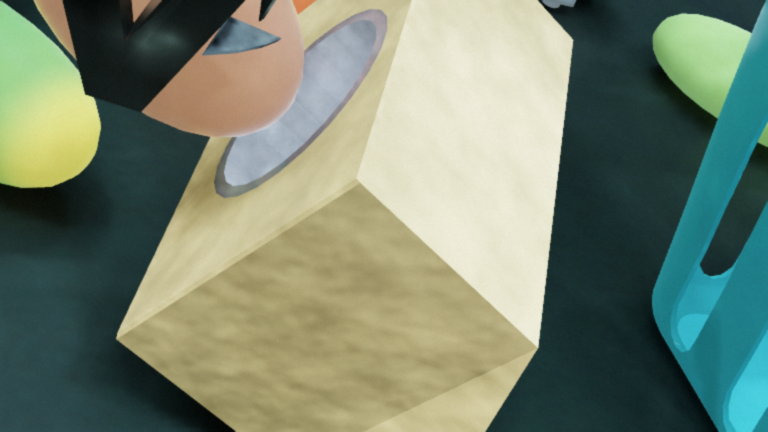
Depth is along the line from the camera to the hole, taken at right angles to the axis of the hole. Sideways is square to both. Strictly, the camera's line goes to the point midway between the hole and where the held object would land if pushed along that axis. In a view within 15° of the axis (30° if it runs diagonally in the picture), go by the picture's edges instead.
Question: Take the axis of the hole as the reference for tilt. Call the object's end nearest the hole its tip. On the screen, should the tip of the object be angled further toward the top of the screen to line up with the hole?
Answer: Yes

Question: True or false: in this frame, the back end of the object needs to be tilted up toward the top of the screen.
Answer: False

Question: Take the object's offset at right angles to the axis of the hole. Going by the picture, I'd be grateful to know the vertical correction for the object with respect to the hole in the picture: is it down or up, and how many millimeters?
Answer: Up, 4 mm

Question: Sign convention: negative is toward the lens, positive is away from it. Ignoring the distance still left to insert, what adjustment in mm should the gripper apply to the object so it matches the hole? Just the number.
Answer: 7

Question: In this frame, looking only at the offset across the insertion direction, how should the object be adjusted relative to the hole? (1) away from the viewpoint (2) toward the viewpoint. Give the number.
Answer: 1
